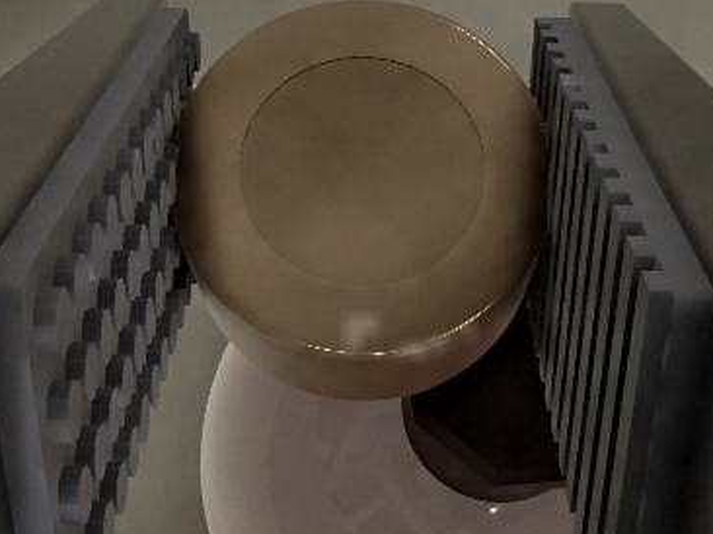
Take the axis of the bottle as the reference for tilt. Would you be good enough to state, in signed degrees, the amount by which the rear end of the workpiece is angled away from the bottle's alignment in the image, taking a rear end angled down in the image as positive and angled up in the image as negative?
-4.4°
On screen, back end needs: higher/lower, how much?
Lower, 4.4°
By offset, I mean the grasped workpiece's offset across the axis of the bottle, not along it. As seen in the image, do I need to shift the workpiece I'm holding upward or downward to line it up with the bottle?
downward
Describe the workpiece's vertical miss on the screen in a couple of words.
Too far up
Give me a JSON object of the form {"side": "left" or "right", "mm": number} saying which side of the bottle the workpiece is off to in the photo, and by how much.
{"side": "left", "mm": 15.1}
